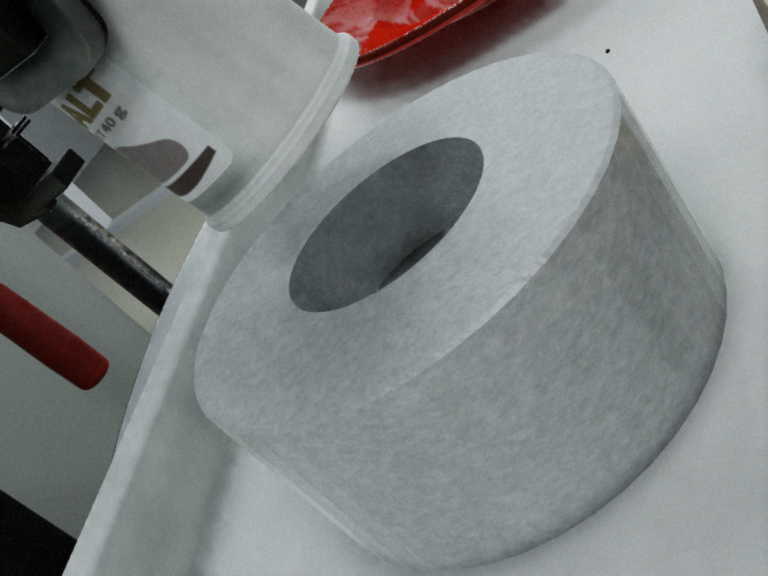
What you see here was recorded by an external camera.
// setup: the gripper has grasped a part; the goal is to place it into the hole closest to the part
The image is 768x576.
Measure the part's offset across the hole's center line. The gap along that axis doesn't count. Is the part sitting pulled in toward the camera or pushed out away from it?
Pushed out away from the camera, 10 mm.

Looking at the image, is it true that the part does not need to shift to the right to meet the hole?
No

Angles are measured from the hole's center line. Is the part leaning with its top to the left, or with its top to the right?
Top to the left
